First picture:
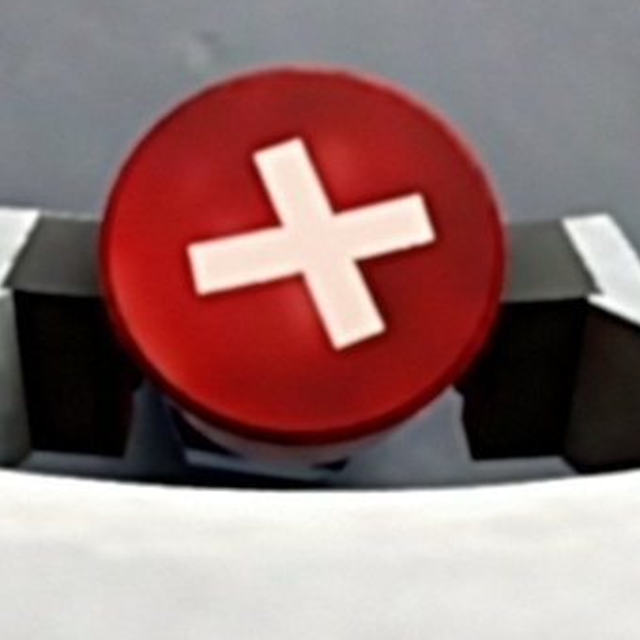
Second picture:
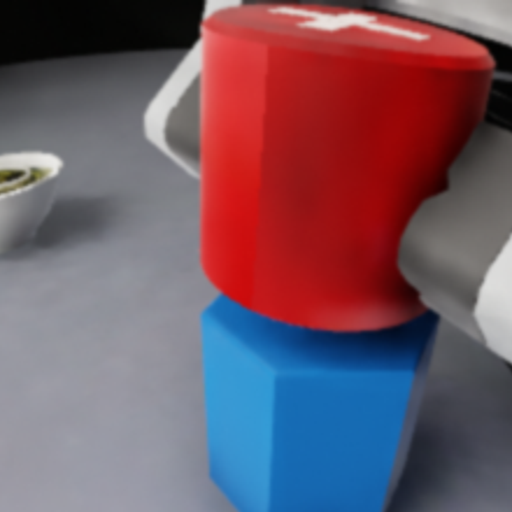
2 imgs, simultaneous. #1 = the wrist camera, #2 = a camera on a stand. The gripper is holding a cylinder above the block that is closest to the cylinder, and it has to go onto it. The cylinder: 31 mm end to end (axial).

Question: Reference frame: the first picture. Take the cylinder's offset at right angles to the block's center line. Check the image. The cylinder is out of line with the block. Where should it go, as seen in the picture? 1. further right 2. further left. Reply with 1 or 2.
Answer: 2
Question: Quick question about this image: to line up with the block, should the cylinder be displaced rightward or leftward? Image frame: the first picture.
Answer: It should be displaced leftward.
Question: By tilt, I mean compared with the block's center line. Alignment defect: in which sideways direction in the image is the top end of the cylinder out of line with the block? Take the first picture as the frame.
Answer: Left
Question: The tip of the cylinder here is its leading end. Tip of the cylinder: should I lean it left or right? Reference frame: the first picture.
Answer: Left.
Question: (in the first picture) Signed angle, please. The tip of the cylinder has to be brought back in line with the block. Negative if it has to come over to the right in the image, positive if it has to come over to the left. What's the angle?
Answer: 5°
